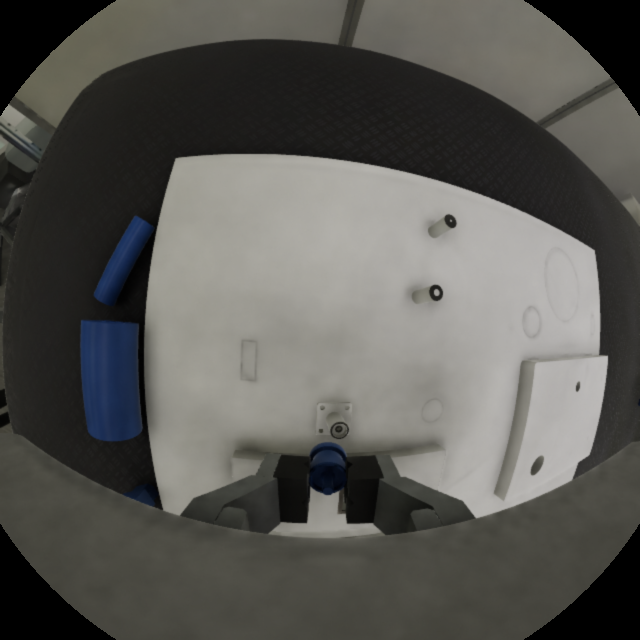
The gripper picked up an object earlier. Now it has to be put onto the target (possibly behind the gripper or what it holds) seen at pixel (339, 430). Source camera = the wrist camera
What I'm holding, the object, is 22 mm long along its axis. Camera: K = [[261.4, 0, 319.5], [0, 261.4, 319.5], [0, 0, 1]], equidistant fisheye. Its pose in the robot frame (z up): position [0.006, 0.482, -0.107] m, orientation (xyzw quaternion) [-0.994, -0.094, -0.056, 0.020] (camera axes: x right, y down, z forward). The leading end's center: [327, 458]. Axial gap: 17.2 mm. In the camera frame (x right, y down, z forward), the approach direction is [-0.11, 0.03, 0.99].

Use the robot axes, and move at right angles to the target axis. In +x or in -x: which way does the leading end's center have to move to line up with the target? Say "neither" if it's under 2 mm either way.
+x
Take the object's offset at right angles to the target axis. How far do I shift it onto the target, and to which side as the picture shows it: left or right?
9 mm to the right
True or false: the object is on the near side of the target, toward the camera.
False
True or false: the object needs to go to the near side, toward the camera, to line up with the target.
True
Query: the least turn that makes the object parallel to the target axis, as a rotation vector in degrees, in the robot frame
[-2, 8, 0]
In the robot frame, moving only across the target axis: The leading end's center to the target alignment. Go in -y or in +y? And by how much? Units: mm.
+y, 5 mm
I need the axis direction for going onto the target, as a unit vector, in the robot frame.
[0.00, 0.00, -1.00]
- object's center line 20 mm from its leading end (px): [327, 487]
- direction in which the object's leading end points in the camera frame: [0.03, 0.02, 1.00]
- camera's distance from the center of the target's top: 11.9 cm
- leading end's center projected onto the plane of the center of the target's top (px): [322, 440]
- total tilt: 8 degrees
